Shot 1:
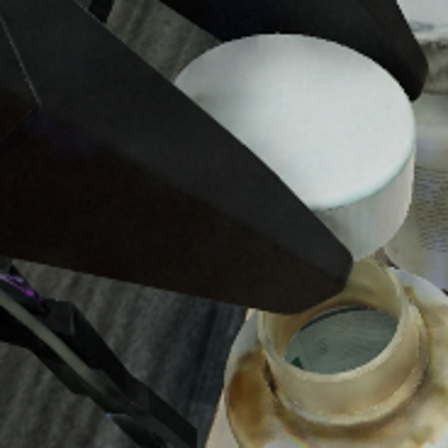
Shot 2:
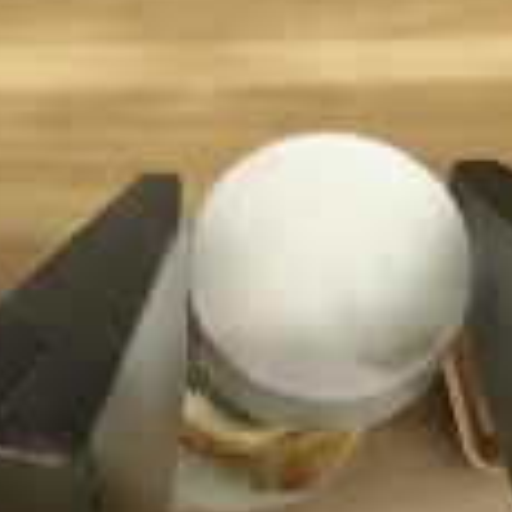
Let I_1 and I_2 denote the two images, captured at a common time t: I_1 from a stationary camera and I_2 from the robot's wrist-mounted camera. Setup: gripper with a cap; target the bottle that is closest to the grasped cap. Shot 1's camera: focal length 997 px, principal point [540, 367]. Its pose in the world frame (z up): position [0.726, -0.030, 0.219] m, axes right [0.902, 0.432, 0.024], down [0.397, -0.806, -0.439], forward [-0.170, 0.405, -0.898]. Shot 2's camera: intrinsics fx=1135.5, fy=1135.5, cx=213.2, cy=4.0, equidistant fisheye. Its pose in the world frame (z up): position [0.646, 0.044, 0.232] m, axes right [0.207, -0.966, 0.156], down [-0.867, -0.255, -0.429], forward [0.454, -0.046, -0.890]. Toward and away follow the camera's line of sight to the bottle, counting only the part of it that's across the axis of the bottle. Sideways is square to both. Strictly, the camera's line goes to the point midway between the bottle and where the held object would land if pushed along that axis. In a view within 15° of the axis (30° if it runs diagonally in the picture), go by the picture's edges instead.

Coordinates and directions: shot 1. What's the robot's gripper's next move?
Swing the cap's back end 12.7° left and 3.3° to the near side, pivoting on its leading end. Then push it straight on.
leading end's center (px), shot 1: [293, 182]
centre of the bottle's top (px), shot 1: [332, 312]
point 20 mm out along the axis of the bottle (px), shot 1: [306, 233]
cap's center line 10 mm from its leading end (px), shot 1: [293, 117]
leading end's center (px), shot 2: [321, 299]
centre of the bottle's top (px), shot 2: [263, 347]
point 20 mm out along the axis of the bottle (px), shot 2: [300, 320]
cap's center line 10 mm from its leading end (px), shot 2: [329, 262]
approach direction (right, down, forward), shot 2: [-0.16, 0.43, 0.89]
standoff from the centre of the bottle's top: 30 mm
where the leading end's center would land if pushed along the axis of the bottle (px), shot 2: [261, 345]
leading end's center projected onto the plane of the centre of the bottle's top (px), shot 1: [335, 311]
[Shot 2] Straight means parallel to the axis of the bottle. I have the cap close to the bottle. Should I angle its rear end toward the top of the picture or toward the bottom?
Bottom
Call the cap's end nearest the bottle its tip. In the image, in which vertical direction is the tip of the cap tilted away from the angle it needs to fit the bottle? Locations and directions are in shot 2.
Down
